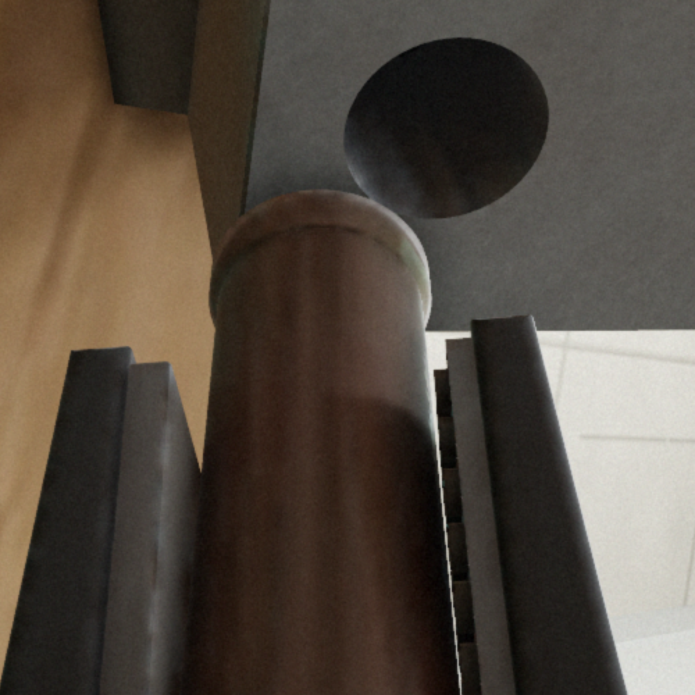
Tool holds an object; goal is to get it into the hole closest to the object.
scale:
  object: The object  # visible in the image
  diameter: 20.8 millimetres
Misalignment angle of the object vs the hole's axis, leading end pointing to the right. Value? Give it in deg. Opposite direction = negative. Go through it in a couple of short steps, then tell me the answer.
Leading end at [319, 275]
30 mm back along its center line: [320, 520]
If it were straight, that would be at [385, 511]
The difference has a component of 64.3 px to the left
At about 12.92 px/mm, that's 64.3 / 12.92 = 5.0 mm
Its back end leans asin(5.0 / 30) = 10° that way, so its leading end points to the right
Answer: 10
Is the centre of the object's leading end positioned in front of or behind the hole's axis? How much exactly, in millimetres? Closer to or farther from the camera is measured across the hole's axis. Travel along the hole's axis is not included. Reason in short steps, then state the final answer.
Leading end at [319, 275], hole at [447, 131]
Gap along the axis ≈ 13.4 mm
Pushed straight in, it lands at [298, 197]
Its miss has a component of 10.1 px away from the viewer
Scale that way ≈ 7.98 px/mm
Offset = 10.1 / 7.98 = 1.3 mm
Answer: Behind, 1.3 mm
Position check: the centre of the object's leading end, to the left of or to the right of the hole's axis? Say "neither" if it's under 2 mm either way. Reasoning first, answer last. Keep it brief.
Leading end at [319, 275], hole at [447, 131]
Gap along the axis ≈ 13.4 mm
Pushed straight in, it lands at [298, 197]
Its miss has a component of 162.7 px to the left
Scale that way ≈ 9.64 px/mm
Offset = 162.7 / 9.64 = 16.9 mm
Answer: Left
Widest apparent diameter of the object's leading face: 217 px
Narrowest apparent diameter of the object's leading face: 173 px
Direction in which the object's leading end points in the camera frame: [0.01, -0.45, 0.89]
